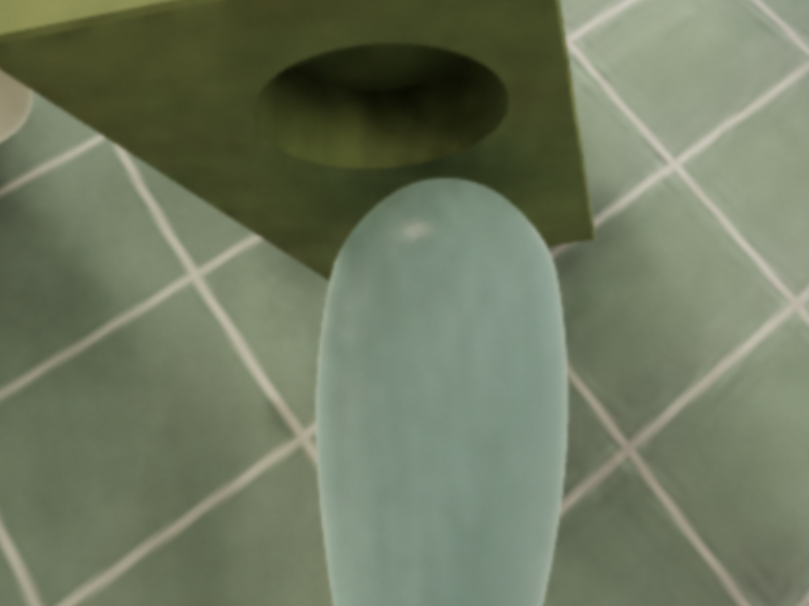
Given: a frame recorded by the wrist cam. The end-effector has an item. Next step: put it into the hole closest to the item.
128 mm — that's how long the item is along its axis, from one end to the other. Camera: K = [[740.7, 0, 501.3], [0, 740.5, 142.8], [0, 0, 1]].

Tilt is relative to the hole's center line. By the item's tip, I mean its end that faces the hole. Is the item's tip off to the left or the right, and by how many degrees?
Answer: The right, 6.2°
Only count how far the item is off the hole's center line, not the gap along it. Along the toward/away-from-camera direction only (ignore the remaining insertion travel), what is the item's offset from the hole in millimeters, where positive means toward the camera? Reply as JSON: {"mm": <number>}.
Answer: {"mm": -15.1}
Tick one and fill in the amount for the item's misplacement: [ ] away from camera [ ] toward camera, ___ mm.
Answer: Away from camera, 15.1 mm
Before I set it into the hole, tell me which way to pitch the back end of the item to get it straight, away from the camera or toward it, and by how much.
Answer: Toward the camera by 5.9°
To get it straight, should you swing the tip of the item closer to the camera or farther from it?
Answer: farther
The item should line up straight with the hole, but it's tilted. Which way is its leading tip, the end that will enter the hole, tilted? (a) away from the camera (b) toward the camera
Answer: b
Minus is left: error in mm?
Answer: 7.7 mm
